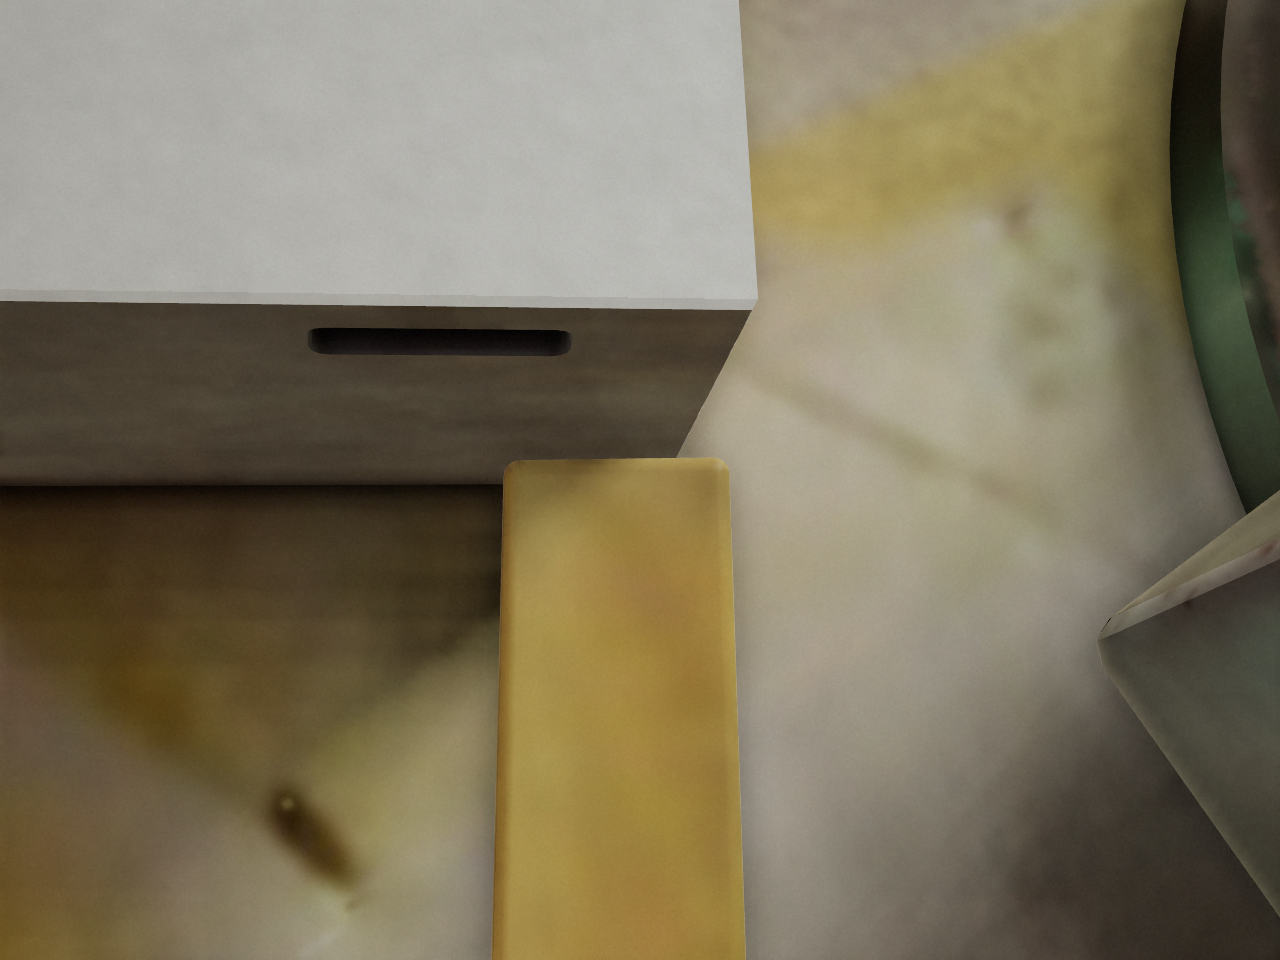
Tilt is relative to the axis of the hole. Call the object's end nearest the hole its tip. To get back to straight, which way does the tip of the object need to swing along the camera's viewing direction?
Away from the camera

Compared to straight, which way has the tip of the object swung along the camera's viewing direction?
Toward the camera

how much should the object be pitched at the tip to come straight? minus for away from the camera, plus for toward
-3°

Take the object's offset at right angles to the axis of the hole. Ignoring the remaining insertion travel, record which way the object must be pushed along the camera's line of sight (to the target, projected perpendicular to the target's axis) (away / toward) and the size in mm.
Toward, 6.0 mm

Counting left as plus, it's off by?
-10.0 mm

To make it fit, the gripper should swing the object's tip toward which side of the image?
Left
